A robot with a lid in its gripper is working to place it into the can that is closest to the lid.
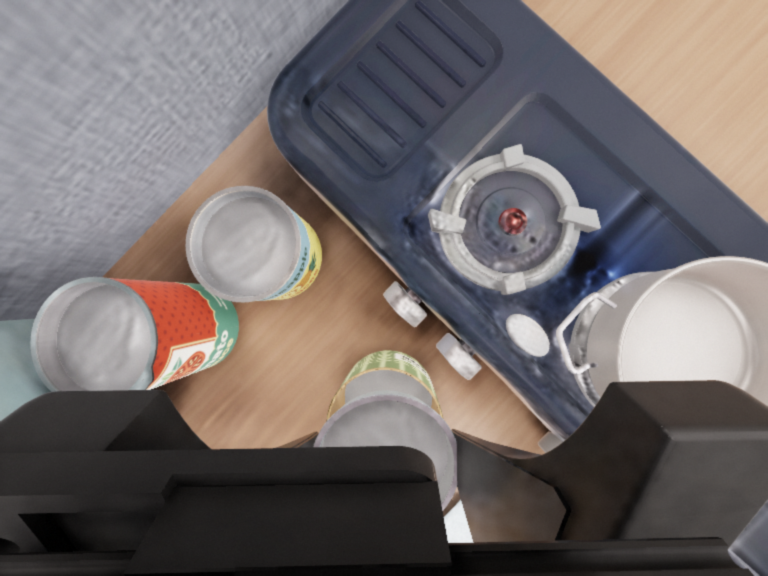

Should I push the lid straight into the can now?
Not yet. Tilt the lid's tail end 4° left and 6° towards the camera, pivoting on its leading end. Move the lid 1 mm left and 1 mm towards the camera. Then push it straight in.
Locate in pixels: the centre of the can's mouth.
[384, 426]
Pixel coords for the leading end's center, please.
[385, 451]
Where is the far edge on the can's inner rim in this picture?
[380, 483]
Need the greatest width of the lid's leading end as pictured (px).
128 px
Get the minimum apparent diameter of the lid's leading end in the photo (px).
121 px
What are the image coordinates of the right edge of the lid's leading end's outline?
[449, 455]
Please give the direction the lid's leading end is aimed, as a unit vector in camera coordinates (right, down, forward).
[-0.02, -0.08, 1.00]
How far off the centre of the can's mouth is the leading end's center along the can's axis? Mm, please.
24 mm
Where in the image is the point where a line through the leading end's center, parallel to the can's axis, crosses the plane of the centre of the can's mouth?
[387, 429]
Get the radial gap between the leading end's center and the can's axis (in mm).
2 mm
